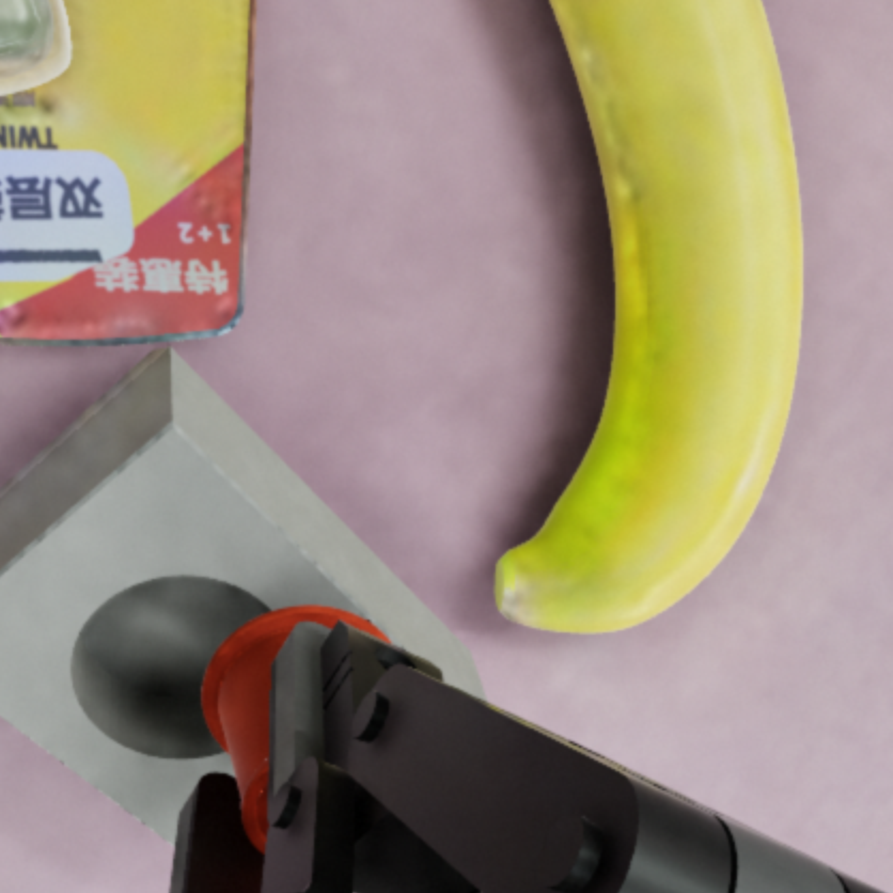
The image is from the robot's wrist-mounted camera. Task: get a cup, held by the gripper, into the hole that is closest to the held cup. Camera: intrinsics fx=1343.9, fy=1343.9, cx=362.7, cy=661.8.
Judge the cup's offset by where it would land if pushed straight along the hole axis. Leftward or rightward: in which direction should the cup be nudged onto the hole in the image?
Leftward
